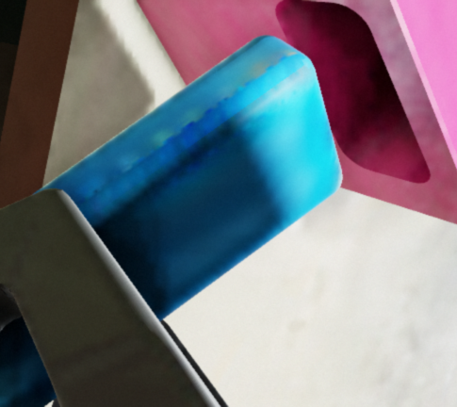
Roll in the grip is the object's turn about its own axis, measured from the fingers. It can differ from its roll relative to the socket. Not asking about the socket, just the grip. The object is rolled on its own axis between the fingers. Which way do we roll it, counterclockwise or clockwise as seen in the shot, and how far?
Counterclockwise, 4.4°
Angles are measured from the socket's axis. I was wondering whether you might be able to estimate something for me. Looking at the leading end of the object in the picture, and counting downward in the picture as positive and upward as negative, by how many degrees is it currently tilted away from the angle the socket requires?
+8.8°
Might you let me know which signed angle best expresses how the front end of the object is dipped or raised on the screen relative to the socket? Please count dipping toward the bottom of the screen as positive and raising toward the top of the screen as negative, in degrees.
+8.8°
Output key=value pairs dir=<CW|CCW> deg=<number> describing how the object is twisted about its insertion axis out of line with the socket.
dir=CW deg=13.4
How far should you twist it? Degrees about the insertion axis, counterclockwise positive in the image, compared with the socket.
+13.4
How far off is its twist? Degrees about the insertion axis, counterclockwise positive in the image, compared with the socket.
-13.4
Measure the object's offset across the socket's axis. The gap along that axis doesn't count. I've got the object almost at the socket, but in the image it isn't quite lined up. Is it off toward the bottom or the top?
top
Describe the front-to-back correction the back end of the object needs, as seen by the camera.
Leaning toward the camera
